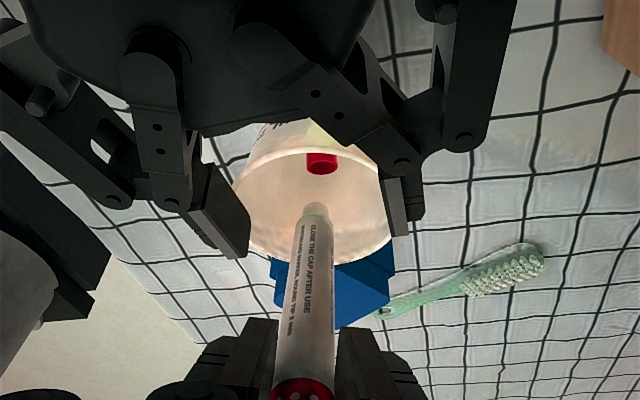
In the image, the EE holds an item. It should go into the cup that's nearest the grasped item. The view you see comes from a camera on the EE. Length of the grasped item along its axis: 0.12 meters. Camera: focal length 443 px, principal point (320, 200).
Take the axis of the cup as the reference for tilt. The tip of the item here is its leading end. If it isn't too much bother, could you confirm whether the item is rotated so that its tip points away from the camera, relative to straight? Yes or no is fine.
Yes
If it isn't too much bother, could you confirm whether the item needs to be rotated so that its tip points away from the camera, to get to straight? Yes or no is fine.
No
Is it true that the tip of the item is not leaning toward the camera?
Yes
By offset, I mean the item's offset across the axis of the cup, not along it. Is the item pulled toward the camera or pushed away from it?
pulled
